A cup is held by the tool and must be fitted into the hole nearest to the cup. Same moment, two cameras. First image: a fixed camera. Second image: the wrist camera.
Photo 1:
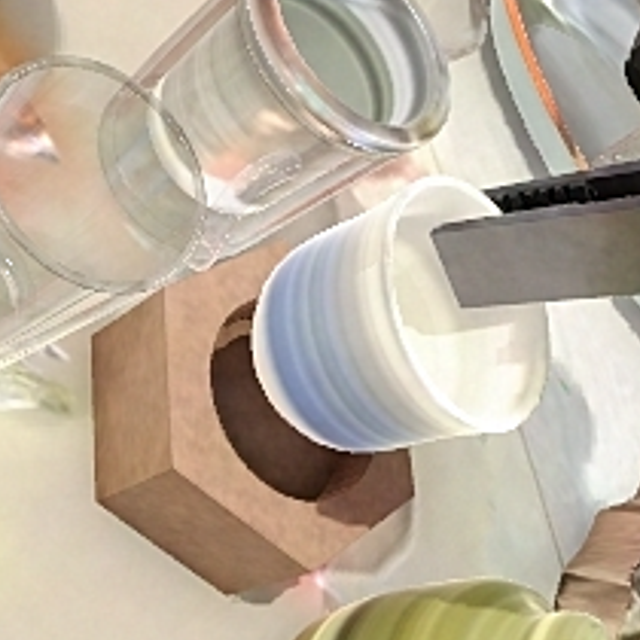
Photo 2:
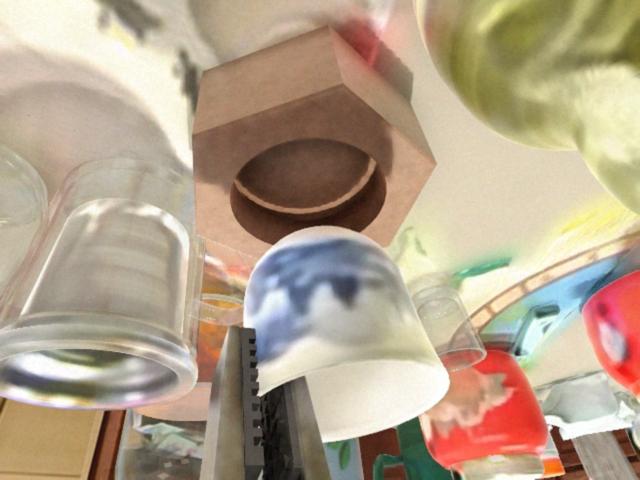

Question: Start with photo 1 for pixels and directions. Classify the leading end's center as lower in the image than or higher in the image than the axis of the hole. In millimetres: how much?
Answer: Higher, 8.5 mm
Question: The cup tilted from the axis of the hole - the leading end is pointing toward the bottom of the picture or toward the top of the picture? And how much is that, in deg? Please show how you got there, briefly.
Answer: Leading end at [307, 358]
50 mm back along its center line: [451, 309]
If it were straight, that would be at [440, 291]
The difference has a component of 20.0 px toward the bottom of the picture
At about 4.18 px/mm, that's 20.0 / 4.18 = 4.8 mm
Its tail end leans asin(4.8 / 50) = 6° that way, so its leading end points toward the top of the picture
=> Up, 6 degrees
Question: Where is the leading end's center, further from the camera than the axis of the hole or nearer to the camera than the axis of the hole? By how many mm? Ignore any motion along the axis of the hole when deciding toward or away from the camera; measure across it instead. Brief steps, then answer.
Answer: Photo 1: leading end at [307, 358], hole at [298, 396]
Photo 2: leading end at [317, 261], hole at [309, 202]
Let g be the gap along the axis, d the offset away from photo 1's camera, and s the offset downward in photo 1
s ≈ -8.5 mm
In photo 1 it looks 6.5 mm out along the axis: 0.7 g + 0.72 d + 0.01 s = 6.5
In photo 2 it looks 23.4 mm out along the axis: 0.72 g - 0.51 d - 0.46 s = 23.4
Solving: g = 19.9 mm, d = -10.2 mm
=> Nearer, 10.2 mm
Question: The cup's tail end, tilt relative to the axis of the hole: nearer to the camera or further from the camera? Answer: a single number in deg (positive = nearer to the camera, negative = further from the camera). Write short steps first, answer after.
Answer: If it were straight, the cup would be seen about 46° from end-on
It's seen about 47° from end-on
Its tail end leans 47 - 46 = 1° further from the camera, so its leading end points nearer to the camera
=> -1
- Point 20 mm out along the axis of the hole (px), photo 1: [344, 375]
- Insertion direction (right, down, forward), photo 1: [-0.62, 0.31, 0.72]
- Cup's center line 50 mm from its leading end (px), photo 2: [340, 383]
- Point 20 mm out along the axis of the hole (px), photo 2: [314, 241]
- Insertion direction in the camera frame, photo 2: [-0.10, -0.78, 0.62]
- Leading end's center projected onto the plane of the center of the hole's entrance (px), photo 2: [312, 223]
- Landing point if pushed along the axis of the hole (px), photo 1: [262, 381]
